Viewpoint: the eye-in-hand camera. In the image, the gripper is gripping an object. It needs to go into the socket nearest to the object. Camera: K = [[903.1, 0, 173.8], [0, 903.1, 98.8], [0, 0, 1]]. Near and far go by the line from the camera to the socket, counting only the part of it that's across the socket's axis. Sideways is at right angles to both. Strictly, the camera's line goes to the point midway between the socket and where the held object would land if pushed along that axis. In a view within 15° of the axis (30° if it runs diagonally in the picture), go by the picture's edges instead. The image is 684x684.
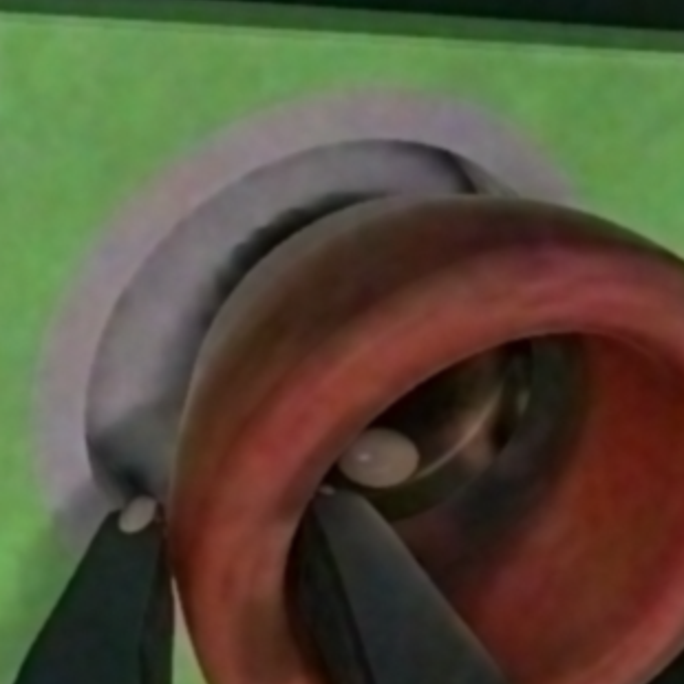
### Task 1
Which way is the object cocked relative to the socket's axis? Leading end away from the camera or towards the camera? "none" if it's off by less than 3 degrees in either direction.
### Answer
none

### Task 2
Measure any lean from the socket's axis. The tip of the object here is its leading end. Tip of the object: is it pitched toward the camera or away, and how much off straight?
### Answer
Toward, 2°

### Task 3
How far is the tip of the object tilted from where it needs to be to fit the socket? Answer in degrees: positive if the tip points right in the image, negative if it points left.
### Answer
+2°

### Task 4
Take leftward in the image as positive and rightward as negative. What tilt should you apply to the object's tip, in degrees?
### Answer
2°

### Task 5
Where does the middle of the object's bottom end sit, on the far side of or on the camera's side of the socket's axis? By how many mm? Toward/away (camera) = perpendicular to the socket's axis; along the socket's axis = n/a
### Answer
camera's side, 0.3 mm
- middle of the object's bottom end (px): (376, 371)
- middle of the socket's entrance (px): (342, 386)
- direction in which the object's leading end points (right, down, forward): [-0.25, -0.31, 0.92]
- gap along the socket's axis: 2.5 mm
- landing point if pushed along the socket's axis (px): (368, 361)
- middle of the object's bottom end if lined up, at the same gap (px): (349, 396)
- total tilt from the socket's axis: 3 degrees
